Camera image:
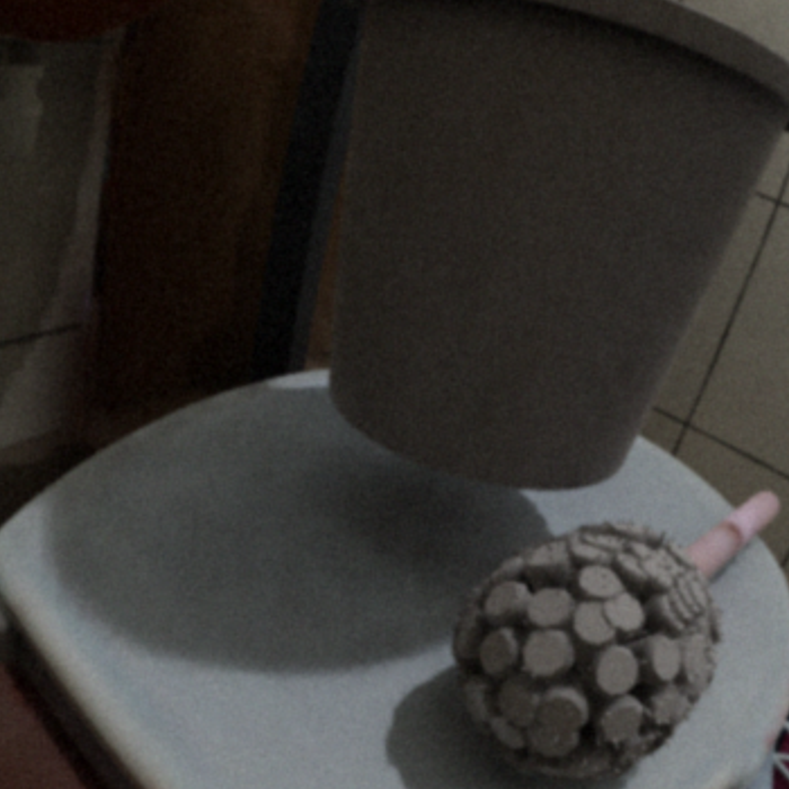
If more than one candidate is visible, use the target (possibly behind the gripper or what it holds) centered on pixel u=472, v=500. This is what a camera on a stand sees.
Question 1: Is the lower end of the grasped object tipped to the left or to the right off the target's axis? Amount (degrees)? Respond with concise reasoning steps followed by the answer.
Lower end at (479, 410)
50 mm back along its center line: (508, 306)
If it were straight, that would be at (510, 306)
The difference has a component of 2.0 px to the left
At about 2.38 px/mm, that's 2.0 / 2.38 = 0.8 mm
Its top leans asin(0.8 / 50) = 1° that way, so its lower end points to the right
Answer: Right, 1°
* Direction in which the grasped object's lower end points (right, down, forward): [-0.24, 0.81, 0.53]
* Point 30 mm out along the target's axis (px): (487, 448)
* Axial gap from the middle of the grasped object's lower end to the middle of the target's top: 55.3 mm
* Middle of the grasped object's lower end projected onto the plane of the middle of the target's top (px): (450, 512)
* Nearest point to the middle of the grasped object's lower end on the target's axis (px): (501, 402)
